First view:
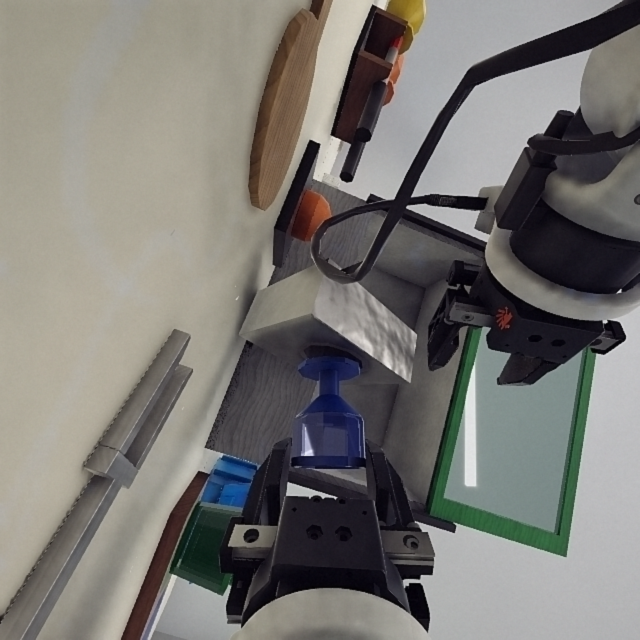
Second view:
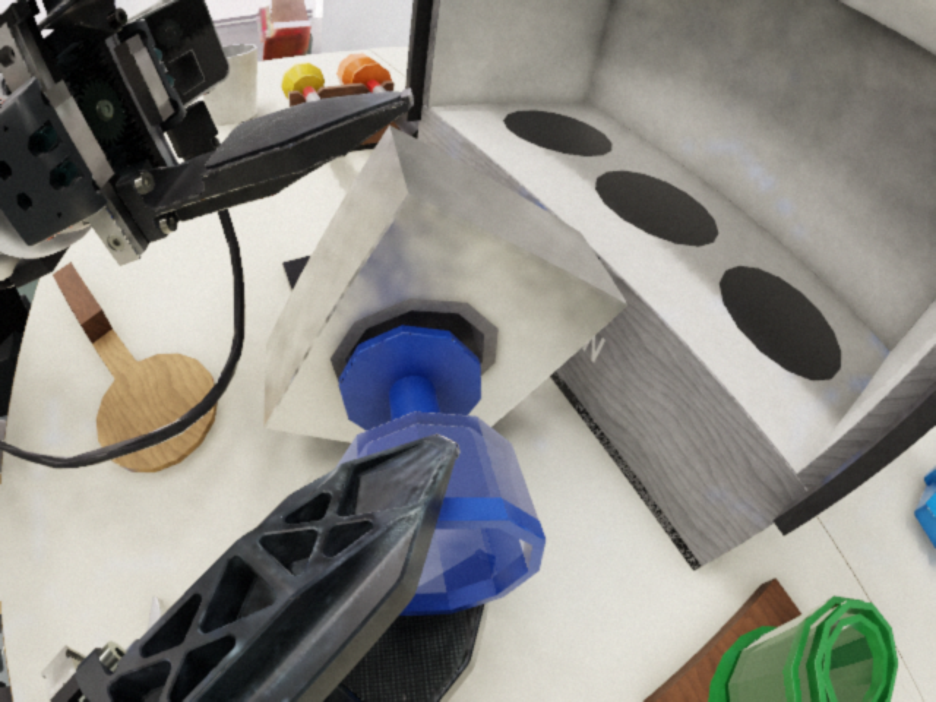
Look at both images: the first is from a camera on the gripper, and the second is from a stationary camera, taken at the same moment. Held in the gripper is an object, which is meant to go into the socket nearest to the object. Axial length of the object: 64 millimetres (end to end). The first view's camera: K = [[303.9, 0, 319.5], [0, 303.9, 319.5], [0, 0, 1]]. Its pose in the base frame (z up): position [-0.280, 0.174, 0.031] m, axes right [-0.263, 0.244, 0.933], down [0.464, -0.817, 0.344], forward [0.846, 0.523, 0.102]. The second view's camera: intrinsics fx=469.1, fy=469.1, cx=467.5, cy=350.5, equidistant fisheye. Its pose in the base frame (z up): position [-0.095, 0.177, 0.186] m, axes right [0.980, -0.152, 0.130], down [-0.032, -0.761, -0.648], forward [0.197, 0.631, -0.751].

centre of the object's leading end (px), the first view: [329, 367]
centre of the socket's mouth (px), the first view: [332, 359]
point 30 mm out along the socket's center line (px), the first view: [322, 399]
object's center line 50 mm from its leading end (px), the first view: [329, 442]
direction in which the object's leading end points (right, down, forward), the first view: [0.02, -0.88, 0.47]
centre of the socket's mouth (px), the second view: [416, 360]
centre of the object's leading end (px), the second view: [411, 384]
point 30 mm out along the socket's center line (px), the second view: [435, 444]
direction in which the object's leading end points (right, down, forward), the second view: [-0.19, -0.58, 0.79]
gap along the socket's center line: 8 mm
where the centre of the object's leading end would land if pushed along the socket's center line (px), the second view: [407, 365]
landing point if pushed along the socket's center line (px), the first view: [331, 357]

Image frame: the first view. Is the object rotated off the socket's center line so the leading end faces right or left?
left

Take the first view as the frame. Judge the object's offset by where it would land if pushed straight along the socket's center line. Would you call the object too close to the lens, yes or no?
Yes

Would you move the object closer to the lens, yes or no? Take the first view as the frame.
No

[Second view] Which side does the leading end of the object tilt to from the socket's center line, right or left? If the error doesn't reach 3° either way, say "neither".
neither

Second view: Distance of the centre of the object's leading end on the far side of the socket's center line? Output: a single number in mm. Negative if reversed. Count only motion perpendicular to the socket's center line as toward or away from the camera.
1
